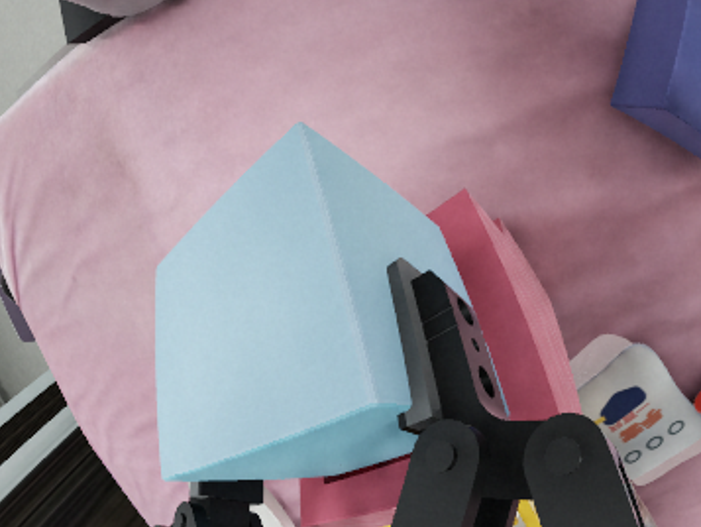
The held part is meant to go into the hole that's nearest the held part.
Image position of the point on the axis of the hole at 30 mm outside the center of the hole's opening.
(332, 339)
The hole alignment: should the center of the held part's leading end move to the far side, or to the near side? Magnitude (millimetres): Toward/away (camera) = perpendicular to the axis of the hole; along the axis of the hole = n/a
Far side, 4.4 mm
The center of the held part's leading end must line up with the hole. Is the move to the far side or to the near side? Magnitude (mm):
Far side, 4.4 mm
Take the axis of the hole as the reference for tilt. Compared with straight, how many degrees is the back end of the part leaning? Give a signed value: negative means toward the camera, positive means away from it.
-8°
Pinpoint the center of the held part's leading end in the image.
(388, 356)
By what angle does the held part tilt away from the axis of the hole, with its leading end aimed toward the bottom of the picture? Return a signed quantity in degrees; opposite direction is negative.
-7
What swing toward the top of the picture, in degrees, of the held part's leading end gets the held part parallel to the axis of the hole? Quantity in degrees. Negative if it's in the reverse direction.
-7
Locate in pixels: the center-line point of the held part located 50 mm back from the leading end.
(283, 326)
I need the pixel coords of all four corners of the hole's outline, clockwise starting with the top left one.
(313, 329), (445, 245), (502, 423), (323, 484)
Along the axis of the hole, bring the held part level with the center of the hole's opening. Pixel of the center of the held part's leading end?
(400, 362)
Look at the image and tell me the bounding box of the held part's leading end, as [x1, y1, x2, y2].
[302, 226, 511, 476]
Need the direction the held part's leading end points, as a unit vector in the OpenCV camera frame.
[0.70, 0.23, 0.67]
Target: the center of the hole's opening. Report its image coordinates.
(388, 366)
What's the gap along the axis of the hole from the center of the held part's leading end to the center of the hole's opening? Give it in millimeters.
7.4 mm
